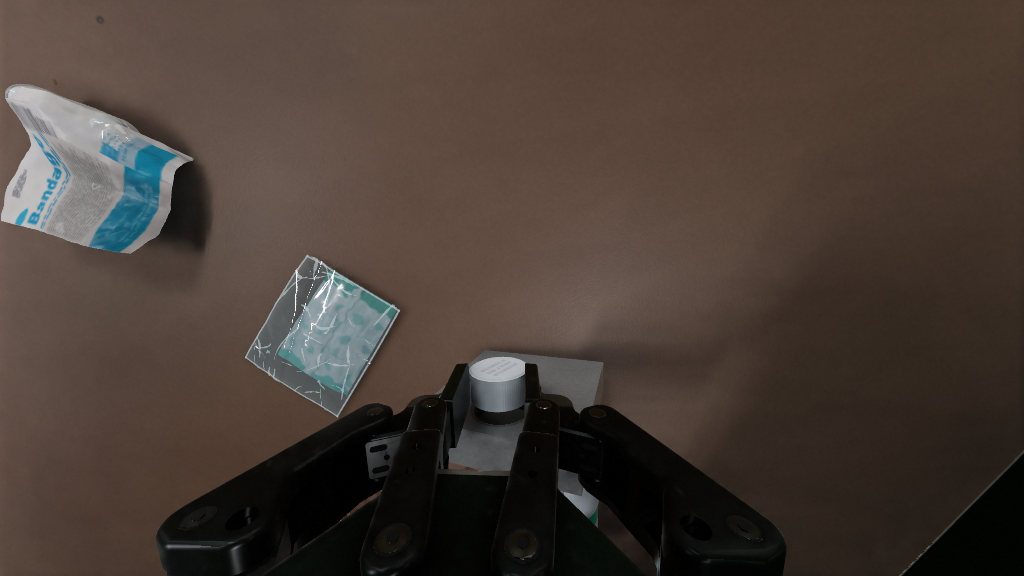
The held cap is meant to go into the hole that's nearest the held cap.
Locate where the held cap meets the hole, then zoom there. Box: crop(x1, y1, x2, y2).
crop(440, 340, 560, 460)
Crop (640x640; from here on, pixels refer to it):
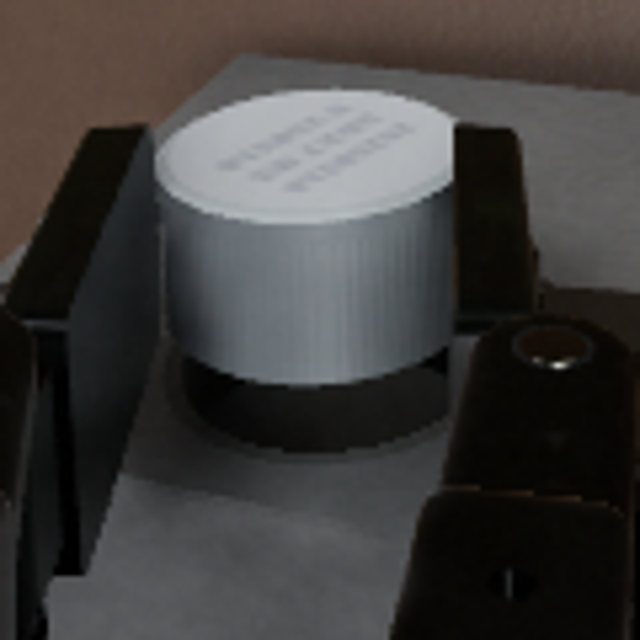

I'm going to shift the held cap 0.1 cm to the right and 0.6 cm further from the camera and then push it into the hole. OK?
Not yet. Swing the held cap's rear end 2 degrees nearer to the camera, pivoting on its leading end. Then make that move, and push it straight in.
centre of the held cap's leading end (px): (322, 300)
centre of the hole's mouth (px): (333, 357)
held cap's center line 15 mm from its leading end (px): (314, 152)
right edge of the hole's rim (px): (484, 343)
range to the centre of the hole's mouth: 18.2 cm
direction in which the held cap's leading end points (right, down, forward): [0.04, 0.99, 0.16]
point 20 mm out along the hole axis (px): (320, 174)
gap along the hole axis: 1.0 cm
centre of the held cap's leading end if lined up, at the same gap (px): (327, 265)
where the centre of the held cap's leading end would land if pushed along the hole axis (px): (329, 394)
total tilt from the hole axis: 2 degrees
